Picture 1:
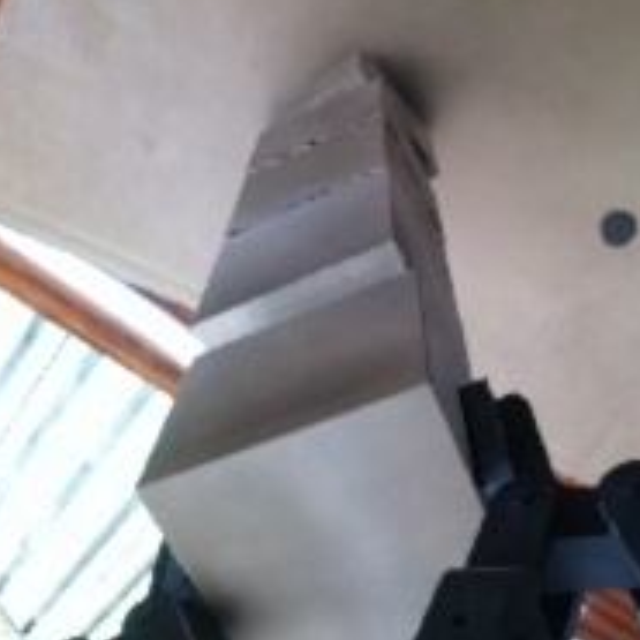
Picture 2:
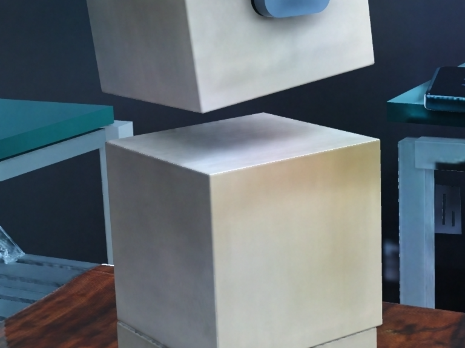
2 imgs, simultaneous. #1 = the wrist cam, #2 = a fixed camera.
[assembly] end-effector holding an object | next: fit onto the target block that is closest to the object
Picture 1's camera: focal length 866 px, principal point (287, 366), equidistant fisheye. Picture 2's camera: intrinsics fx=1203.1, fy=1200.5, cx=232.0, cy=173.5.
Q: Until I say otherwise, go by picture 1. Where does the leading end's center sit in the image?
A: (352, 416)
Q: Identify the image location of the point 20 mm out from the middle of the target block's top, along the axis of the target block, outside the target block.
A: (337, 420)
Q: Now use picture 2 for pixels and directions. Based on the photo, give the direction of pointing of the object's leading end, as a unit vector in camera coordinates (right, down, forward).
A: [0.14, 0.95, 0.27]
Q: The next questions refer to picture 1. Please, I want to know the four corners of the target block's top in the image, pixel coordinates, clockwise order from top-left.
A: (186, 326), (395, 238), (482, 426), (291, 493)
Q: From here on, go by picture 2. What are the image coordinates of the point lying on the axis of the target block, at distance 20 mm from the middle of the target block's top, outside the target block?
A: (236, 74)
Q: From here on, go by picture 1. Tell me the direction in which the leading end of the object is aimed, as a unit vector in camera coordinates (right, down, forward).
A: [0.09, -0.43, 0.90]
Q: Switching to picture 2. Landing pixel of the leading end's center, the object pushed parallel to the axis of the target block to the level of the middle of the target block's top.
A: (237, 137)
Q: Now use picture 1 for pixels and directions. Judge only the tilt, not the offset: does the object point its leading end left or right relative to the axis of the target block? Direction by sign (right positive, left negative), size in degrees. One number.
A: +1
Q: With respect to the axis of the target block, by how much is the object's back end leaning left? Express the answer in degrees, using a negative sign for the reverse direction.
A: +1
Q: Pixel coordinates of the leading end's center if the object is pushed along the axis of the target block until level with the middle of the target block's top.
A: (353, 377)
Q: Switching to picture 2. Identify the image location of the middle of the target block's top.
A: (239, 139)
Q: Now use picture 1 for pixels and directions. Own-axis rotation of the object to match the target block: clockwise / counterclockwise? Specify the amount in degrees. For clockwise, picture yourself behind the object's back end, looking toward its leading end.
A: Counterclockwise, 1 degree
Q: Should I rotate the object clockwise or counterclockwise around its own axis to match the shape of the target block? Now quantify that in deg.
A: Counterclockwise, 1 degree
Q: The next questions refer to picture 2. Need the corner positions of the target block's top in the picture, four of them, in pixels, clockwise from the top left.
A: (102, 140), (264, 111), (382, 138), (209, 175)
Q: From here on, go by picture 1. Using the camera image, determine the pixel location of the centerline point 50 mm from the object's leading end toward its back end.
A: (344, 536)
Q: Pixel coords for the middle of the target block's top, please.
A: (339, 377)
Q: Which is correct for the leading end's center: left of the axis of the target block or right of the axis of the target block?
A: Right
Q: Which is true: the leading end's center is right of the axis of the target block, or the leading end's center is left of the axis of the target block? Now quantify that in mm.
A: Right, 3.7 mm
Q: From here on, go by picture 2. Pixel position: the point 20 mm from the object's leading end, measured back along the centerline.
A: (225, 12)
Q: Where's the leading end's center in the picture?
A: (234, 78)
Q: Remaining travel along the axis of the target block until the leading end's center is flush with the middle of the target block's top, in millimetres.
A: 18.0 mm
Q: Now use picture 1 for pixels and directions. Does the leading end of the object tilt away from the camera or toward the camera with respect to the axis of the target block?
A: Away
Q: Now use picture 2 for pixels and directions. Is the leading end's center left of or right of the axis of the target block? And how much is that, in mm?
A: Left, 0.7 mm
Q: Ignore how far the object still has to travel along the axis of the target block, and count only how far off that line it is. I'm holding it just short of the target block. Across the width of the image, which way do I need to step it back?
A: To the right.
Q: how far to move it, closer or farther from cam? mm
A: closer, 3.7 mm
